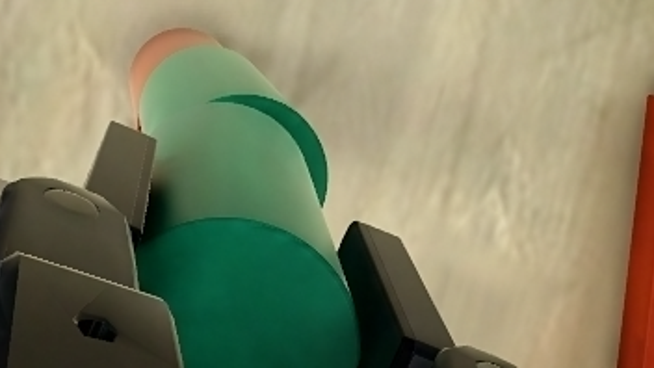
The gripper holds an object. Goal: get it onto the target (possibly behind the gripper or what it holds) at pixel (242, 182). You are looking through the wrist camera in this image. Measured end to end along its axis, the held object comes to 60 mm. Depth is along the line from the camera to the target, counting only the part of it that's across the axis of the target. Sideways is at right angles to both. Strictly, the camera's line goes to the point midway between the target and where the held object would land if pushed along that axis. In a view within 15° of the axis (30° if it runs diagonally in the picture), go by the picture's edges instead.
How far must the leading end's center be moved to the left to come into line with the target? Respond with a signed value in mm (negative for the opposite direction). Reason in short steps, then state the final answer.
Leading end at [219, 189], target at [242, 182]
Gap along the axis ≈ 1.8 mm
Pushed straight on, it lands at [218, 186]
Its miss has a component of 23.3 px to the left
Scale that way ≈ 6.05 px/mm
Offset = 23.3 / 6.05 = 3.9 mm
Answer: -3.9
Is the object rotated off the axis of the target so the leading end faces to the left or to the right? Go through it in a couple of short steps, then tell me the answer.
Leading end at [219, 189]
50 mm back along its center line: [223, 314]
If it were straight, that would be at [271, 310]
The difference has a component of 45.2 px to the left
At about 8.7 px/mm, that's 45.2 / 8.7 = 5.2 mm
Its rear end leans asin(5.2 / 50) = 6° that way, so its leading end points to the right
Answer: Right
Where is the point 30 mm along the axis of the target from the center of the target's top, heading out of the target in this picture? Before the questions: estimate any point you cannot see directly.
[273, 242]
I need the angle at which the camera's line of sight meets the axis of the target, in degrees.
18°
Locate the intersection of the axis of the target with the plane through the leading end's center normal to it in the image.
[243, 185]
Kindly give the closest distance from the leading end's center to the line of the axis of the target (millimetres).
4.0 mm
